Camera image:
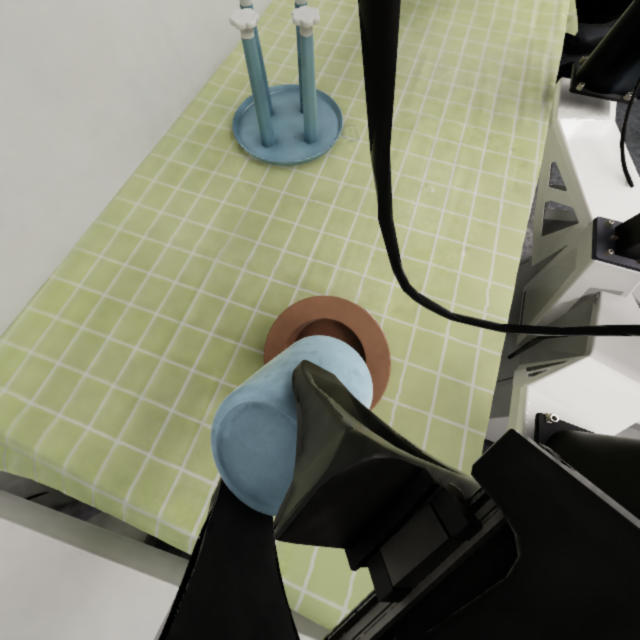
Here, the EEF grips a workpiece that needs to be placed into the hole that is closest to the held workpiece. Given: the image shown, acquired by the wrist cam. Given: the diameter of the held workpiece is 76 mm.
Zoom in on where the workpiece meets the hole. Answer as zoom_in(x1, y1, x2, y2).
zoom_in(220, 300, 430, 510)
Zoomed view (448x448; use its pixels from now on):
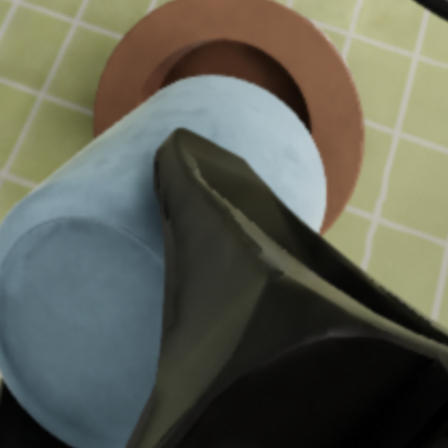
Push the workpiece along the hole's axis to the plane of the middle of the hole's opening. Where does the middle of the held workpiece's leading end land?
(237, 157)
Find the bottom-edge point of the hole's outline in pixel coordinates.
(218, 221)
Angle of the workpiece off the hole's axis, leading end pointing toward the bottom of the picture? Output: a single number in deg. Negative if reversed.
-3.8
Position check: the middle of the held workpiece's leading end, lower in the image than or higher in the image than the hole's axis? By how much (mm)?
lower, 11.2 mm
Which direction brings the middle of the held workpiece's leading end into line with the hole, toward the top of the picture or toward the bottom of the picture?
up
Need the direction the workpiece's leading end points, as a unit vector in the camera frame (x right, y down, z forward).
[0.31, -0.08, 0.95]
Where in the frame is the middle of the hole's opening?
(218, 130)
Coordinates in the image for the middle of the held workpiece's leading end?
(216, 182)
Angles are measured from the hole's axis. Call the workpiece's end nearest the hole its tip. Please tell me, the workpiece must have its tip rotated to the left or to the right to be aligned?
To the left.
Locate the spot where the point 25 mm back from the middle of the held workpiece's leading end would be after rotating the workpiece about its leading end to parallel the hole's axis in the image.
(195, 206)
